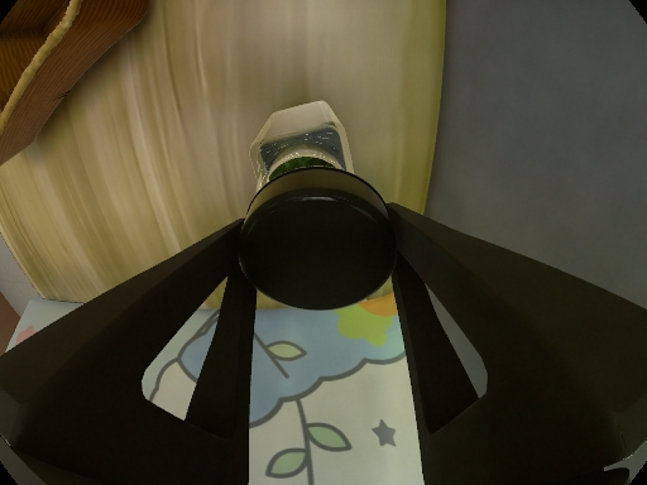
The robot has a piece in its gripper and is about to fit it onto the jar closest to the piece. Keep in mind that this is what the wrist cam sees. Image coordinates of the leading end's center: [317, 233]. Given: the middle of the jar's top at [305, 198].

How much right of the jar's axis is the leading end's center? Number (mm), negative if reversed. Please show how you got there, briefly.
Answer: Leading end at [317, 233], jar at [305, 198]
Gap along the axis ≈ 23.1 mm
Pushed straight on, it lands at [315, 198]
Its miss has a component of 9.7 px right
Scale that way ≈ 2.71 px/mm
Offset = 9.7 / 2.71 = 3.6 mm
Answer: 3.6
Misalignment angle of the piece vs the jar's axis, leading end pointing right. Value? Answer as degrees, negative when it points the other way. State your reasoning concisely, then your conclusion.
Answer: Leading end at [317, 233]
10 mm back along its center line: [317, 256]
If it were straight, that would be at [319, 255]
The difference has a component of 2.2 px left
At about 3.74 px/mm, that's 2.2 / 3.74 = 0.6 mm
Its tail end leans asin(0.6 / 10) = 3° that way, so its leading end points right
Answer: 3
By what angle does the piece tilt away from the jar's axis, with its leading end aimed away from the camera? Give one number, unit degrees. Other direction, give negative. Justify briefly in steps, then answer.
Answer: If it were straight, the piece would be seen about 35° from end-on
It's seen about 37° from end-on
Its tail end leans 37 - 35 = 2° away from the camera, so its leading end points toward the camera
Answer: -2
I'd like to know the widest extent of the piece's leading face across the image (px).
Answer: 145 px
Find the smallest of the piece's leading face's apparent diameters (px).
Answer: 118 px
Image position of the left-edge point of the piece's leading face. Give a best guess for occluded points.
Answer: [246, 234]
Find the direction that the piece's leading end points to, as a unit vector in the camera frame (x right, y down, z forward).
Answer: [0.00, -0.63, 0.78]
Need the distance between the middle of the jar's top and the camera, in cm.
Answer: 10.0 cm
